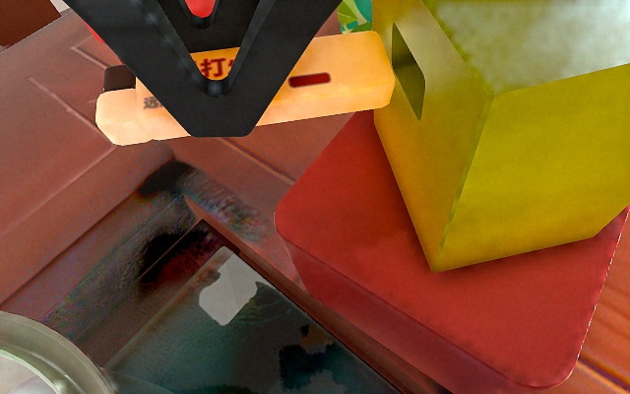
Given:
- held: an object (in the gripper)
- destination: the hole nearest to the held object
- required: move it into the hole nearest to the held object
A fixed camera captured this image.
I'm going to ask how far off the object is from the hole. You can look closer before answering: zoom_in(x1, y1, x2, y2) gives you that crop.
zoom_in(230, 0, 450, 220)
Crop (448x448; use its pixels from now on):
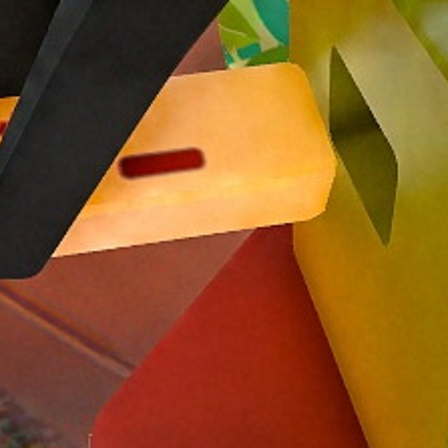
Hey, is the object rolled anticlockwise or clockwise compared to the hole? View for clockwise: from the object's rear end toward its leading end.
clockwise
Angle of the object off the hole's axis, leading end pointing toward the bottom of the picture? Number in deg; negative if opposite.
5
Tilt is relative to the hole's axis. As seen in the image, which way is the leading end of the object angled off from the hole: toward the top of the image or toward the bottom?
bottom
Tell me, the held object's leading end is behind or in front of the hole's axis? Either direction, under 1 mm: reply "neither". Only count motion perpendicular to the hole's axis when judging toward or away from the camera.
behind
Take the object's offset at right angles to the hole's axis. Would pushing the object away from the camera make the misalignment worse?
Yes
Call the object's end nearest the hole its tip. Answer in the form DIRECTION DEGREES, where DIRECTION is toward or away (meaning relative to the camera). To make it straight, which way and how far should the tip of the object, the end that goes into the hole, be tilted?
toward 5
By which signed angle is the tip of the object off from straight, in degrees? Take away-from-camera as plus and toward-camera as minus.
+5°
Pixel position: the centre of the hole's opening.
(359, 145)
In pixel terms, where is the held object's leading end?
(316, 138)
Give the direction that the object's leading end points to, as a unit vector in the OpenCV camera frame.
[0.98, -0.16, 0.08]
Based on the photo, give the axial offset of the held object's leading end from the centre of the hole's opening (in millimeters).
1.1
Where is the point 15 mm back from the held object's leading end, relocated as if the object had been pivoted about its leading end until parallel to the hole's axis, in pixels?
(204, 165)
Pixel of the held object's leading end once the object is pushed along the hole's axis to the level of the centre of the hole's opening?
(324, 136)
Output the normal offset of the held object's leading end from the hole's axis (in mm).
15.0
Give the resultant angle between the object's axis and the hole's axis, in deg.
7
